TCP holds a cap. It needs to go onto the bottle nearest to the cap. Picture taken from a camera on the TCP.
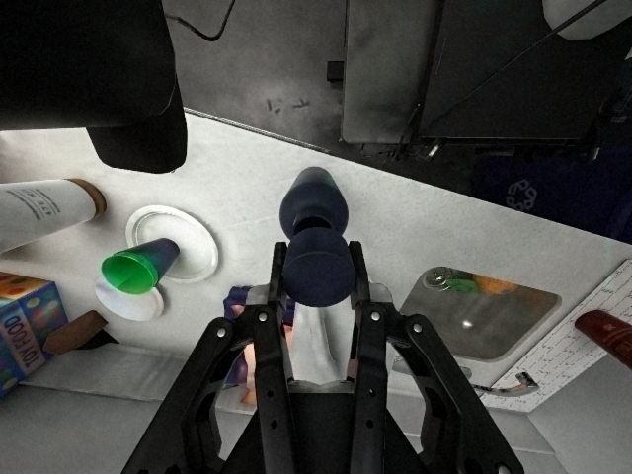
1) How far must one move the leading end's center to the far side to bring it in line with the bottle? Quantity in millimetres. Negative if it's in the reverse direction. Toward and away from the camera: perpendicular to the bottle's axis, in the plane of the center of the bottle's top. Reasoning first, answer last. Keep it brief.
Leading end at (318, 253), bottle at (313, 235)
Gap along the axis ≈ 29.5 mm
Pushed straight on, it lands at (317, 236)
Its miss has a component of 0.6 px to the far side
Scale that way ≈ 1.11 px/mm
Offset = 0.6 / 1.11 = 0.5 mm
=> -0.5

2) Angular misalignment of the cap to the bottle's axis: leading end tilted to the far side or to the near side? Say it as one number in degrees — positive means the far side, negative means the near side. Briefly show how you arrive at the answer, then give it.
If it were straight, the cap would be seen about 30° from end-on
It's seen about 35° from end-on
Its back end leans 35 - 30 = 5° to the far side, so its leading end points to the near side
=> -5

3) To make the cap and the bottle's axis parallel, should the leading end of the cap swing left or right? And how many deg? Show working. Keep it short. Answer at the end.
Leading end at (318, 253)
20 mm back along its center line: (318, 273)
If it were straight, that would be at (318, 270)
The difference has a component of 0.1 px left
At about 1.68 px/mm, that's 0.1 / 1.68 = 0.1 mm
Its back end leans asin(0.1 / 20) = 0° that way
=> 0 degrees

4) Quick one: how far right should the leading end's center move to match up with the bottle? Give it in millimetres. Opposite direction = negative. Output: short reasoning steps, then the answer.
Leading end at (318, 253), bottle at (313, 235)
Gap along the axis ≈ 29.5 mm
Pushed straight on, it lands at (317, 236)
Its miss has a component of 4.2 px right
Scale that way ≈ 1.21 px/mm
Offset = 4.2 / 1.21 = 3.5 mm
=> -3.5
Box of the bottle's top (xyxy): [291, 214, 335, 254]
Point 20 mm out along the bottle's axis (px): (313, 246)
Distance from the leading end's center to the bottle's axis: 3.5 mm
